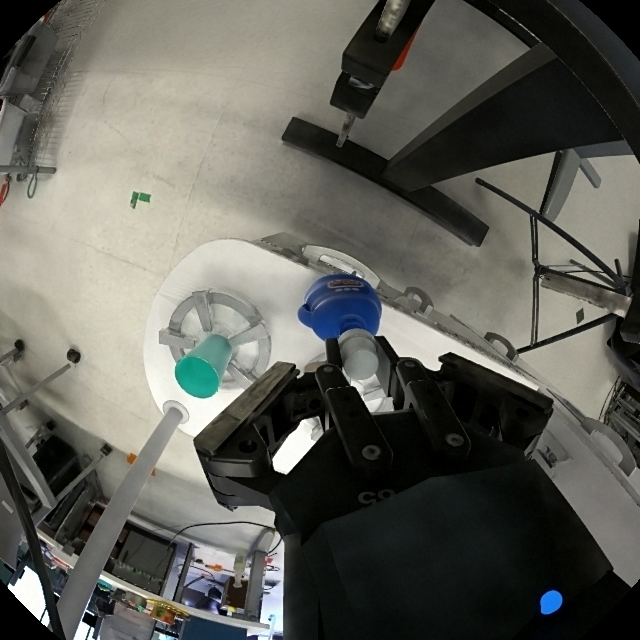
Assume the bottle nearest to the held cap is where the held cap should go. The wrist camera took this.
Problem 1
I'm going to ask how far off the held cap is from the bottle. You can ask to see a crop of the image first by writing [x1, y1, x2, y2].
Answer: [300, 280, 400, 380]
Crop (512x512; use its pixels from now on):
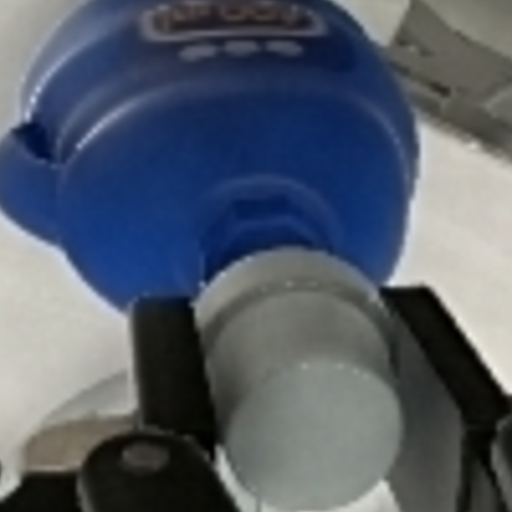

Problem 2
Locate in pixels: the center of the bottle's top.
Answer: (269, 278)

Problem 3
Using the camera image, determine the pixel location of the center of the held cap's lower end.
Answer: (285, 343)

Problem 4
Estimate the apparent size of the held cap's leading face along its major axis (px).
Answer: 209

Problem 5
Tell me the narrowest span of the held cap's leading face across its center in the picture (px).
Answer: 186

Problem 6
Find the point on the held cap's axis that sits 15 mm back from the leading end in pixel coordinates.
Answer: (303, 402)

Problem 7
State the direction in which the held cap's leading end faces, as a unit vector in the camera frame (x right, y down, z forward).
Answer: [-0.01, -0.34, 0.94]

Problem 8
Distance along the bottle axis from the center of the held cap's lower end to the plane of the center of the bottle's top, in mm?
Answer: 33.3 mm

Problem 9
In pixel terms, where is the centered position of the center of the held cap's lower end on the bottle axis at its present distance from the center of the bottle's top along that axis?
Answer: (301, 384)

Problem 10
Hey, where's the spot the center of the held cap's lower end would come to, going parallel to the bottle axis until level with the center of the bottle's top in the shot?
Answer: (256, 242)

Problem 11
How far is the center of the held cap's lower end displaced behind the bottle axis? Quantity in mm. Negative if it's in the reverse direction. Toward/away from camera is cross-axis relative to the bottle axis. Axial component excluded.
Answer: -5.9

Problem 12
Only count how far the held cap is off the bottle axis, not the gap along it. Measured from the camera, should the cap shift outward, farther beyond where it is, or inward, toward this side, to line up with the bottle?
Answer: Outward

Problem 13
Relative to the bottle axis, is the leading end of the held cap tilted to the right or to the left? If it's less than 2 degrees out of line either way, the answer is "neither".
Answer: neither
